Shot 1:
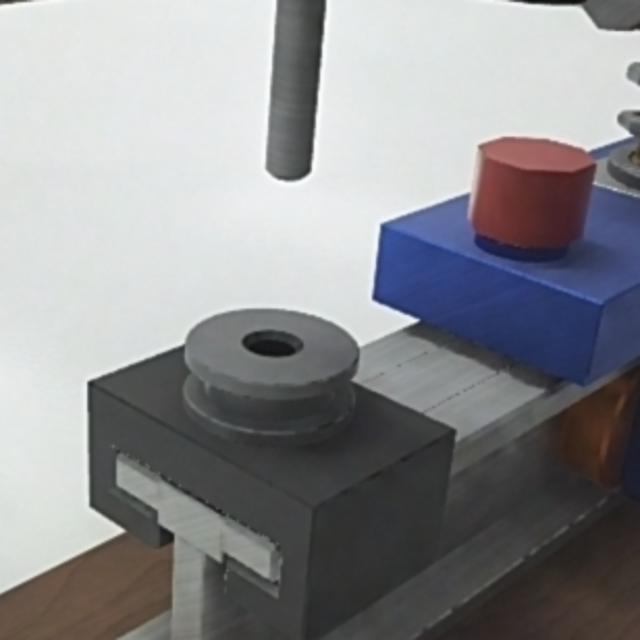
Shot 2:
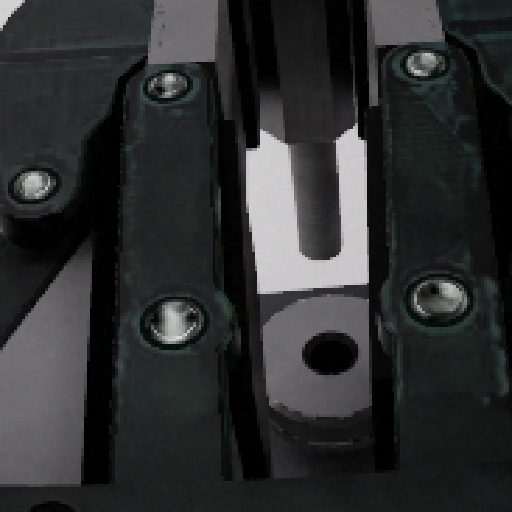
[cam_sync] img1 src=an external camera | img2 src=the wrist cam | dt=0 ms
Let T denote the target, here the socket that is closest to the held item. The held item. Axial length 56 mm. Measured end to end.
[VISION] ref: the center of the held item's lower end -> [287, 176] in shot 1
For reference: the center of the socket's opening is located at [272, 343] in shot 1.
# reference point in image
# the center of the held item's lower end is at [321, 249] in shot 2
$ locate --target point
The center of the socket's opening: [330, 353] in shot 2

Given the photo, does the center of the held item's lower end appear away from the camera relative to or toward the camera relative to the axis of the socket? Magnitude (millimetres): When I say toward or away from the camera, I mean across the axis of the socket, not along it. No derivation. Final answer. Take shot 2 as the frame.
toward, 0.5 mm
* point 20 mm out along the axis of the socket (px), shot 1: [282, 204]
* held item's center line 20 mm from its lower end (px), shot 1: [300, 14]
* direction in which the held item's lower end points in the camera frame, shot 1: [-0.06, 0.87, 0.49]
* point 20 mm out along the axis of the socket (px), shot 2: [322, 265]
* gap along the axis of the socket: 23.9 mm
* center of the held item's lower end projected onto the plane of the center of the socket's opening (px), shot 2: [331, 355]
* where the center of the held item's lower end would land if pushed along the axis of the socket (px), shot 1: [275, 344]
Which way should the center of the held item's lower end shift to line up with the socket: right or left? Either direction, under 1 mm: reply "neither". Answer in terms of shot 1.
neither
